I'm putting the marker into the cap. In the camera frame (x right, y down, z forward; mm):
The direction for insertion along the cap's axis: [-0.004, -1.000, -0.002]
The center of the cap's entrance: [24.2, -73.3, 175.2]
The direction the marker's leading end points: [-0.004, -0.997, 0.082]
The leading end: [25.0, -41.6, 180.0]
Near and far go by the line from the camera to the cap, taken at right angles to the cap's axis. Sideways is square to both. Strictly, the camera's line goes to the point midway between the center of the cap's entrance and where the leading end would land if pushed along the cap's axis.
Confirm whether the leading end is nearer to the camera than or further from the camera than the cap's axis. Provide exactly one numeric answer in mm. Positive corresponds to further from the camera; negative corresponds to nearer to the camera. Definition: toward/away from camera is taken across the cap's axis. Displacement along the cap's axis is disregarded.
5

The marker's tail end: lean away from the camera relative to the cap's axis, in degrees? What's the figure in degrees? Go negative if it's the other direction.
-5

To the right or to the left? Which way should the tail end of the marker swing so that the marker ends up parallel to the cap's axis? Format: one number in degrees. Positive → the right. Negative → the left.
-1

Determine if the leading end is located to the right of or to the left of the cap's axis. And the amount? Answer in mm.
0 mm
